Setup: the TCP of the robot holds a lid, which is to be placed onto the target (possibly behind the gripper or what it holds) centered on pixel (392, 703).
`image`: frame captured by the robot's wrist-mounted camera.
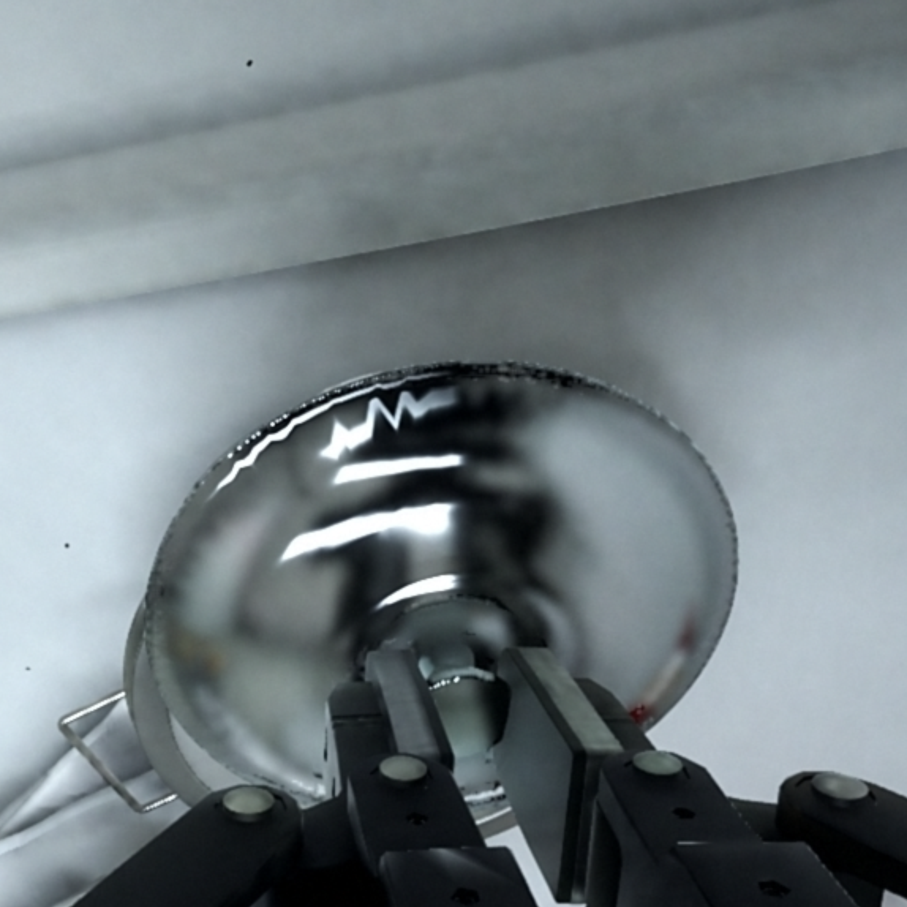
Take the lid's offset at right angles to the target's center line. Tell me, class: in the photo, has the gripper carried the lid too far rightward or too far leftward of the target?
It has carried it too far rightward.
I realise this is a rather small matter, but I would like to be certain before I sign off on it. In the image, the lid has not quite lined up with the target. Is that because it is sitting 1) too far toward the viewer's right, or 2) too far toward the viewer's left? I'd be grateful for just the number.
1
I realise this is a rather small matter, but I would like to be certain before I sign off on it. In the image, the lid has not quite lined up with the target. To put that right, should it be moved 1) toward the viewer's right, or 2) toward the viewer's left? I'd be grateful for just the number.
2
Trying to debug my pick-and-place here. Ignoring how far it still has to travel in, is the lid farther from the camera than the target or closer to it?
Closer
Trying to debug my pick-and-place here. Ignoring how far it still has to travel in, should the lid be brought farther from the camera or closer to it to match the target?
Farther
